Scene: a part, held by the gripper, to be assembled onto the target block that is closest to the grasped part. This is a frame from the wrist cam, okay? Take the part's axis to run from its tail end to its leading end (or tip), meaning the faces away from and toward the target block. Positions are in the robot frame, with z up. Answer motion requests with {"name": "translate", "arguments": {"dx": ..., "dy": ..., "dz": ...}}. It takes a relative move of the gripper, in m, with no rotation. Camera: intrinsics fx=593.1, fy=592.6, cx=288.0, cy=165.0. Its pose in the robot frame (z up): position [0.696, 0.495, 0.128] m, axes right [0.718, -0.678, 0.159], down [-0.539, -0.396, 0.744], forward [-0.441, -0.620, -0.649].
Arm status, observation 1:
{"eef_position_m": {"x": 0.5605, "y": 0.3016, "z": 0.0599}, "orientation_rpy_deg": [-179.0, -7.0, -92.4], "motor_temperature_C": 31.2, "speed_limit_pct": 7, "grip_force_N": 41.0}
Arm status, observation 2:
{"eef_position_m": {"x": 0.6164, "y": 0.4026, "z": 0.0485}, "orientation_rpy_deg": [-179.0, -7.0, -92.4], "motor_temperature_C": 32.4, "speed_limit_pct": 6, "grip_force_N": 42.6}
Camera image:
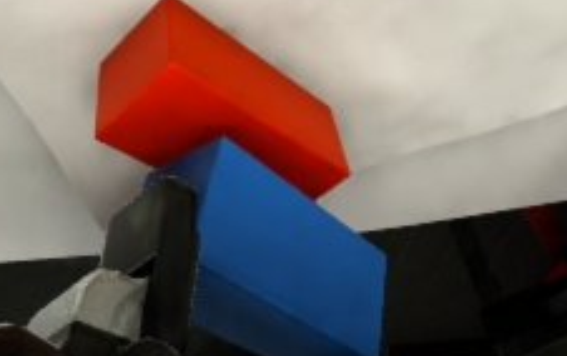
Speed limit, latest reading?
6%
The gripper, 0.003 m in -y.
{"name": "translate", "arguments": {"dx": 0.0000, "dy": -0.0030, "dz": 0.0000}}
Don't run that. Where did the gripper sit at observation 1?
{"x": 0.5605, "y": 0.3016, "z": 0.0599}
